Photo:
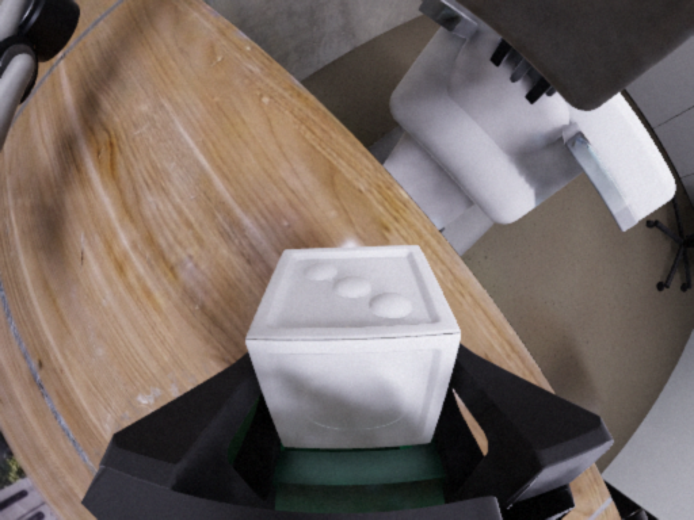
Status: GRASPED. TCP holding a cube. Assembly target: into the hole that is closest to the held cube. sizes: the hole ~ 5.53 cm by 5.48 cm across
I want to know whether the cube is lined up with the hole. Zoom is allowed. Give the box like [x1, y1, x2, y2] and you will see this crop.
[250, 200, 570, 520]
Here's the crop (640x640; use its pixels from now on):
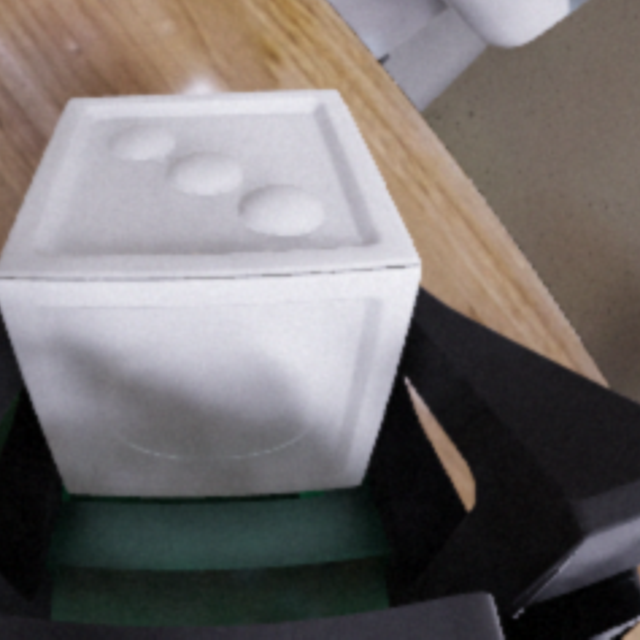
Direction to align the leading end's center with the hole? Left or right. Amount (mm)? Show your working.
Leading end at (212,386), hole at (176,398)
Gap along the axis ≈ 3.8 mm
Pushed straight in, it lands at (212,398)
Its miss has a component of 36.4 px right
Scale that way ≈ 4.8 px/mm
Offset = 36.4 / 4.8 = 7.6 mm
Answer: 7.6 mm left
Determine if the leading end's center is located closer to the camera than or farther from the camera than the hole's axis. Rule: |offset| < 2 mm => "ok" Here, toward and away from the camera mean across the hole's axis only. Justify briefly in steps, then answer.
Leading end at (212,386), hole at (176,398)
Gap along the axis ≈ 3.8 mm
Pushed straight in, it lands at (212,398)
Its miss has a component of 2.3 px closer to the camera
Scale that way ≈ 3.28 px/mm
Offset = 2.3 / 3.28 = 0.7 mm
Answer: ok
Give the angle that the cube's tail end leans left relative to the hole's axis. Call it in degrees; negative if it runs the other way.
0
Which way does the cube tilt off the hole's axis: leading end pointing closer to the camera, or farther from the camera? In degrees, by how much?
8° farther
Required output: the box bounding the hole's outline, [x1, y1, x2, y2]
[20, 315, 327, 496]
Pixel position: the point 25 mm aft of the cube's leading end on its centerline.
(209,299)
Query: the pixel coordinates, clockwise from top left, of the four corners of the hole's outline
(71,320), (290,315), (327,496), (20,496)
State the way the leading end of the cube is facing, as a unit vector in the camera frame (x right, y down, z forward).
[0.04, 0.90, 0.44]
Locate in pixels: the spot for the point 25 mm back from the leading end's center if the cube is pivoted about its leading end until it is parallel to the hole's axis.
(208,287)
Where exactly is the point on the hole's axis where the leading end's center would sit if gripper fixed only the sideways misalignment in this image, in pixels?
(174,385)
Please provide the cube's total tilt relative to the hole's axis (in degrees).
8
